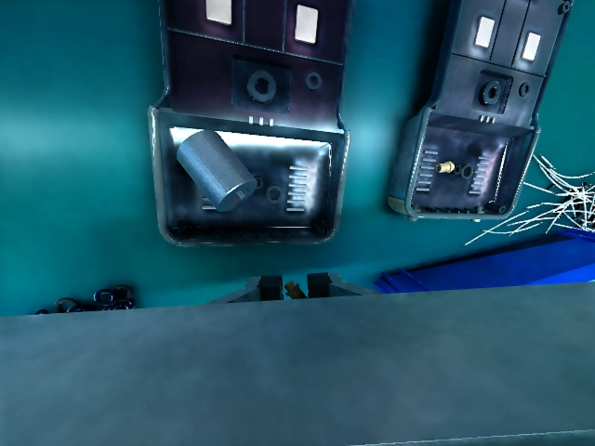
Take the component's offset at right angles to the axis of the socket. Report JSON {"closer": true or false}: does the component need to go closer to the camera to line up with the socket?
{"closer": true}
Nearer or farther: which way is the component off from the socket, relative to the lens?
Farther
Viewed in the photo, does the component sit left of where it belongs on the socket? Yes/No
Yes
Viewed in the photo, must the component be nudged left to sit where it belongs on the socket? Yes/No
No
